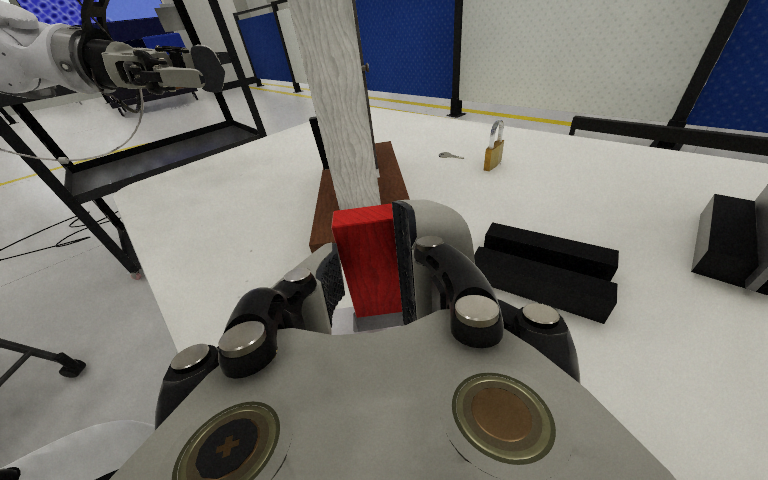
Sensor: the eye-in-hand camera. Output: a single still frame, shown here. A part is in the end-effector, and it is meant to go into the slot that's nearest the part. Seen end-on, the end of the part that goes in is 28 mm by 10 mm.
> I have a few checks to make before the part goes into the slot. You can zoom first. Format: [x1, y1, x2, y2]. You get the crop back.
[280, 150, 460, 330]
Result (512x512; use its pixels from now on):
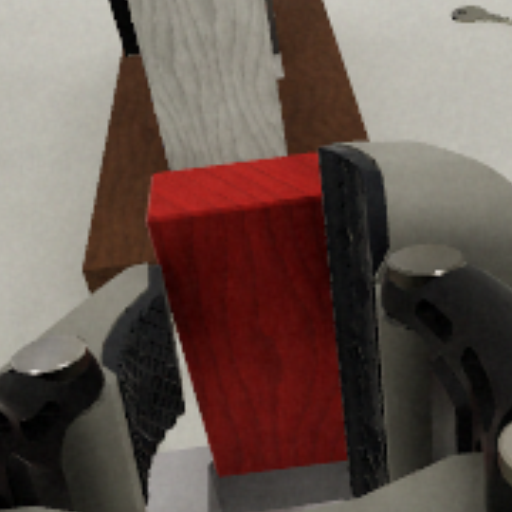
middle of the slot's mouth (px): [285, 478]
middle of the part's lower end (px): [284, 461]
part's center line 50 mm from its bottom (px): [251, 272]
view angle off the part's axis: 39°
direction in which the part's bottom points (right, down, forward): [0.11, 0.80, 0.60]
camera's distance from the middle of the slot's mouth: 17.4 cm
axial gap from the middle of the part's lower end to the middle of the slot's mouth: 2 mm
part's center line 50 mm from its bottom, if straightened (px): [248, 278]
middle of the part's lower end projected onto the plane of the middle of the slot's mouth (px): [285, 467]

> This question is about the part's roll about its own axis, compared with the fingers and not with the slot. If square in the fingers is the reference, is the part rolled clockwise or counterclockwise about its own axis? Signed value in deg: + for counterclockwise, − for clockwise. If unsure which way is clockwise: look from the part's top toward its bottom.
-1

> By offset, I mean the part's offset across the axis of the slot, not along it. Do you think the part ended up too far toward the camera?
No

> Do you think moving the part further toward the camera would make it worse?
No

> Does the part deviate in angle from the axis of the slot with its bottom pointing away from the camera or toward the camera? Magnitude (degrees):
toward, 1°
